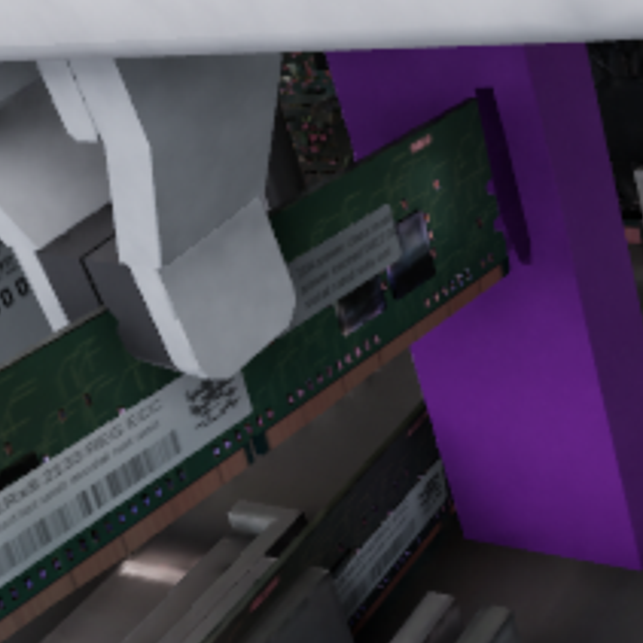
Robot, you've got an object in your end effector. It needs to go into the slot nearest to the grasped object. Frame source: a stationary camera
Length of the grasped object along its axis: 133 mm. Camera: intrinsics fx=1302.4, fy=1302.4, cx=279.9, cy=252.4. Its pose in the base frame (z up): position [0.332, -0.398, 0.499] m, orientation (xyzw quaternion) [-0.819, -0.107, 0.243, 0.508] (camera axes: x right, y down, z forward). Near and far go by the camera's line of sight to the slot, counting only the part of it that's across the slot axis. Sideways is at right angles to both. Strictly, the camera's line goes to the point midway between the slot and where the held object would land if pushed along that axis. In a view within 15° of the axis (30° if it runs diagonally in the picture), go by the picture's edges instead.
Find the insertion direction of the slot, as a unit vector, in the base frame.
[0.18, 0.98, 0.00]
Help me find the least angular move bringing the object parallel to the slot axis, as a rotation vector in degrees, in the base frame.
[3, -1, 8]
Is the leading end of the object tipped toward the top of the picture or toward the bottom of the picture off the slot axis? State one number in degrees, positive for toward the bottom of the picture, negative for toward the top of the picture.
+7
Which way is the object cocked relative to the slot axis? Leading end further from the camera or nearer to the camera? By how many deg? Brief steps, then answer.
Leading end at [490, 186]
50 mm back along its center line: [282, 321]
If it were straight, that would be at [323, 343]
The difference has a component of 18.7 px further from the camera
At about 4.73 px/mm, that's 18.7 / 4.73 = 4.0 mm
Its tail end leans asin(4.0 / 50) = 5° that way, so its leading end points nearer to the camera
Answer: 5° nearer
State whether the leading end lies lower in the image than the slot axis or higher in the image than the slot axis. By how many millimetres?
0.4 mm higher
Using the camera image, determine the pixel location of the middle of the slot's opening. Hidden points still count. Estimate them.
[503, 178]
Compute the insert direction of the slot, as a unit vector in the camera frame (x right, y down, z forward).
[0.57, -0.47, 0.68]
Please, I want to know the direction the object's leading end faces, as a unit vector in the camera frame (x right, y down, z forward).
[0.68, -0.41, 0.60]
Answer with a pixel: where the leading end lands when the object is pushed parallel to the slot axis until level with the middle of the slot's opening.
[502, 176]
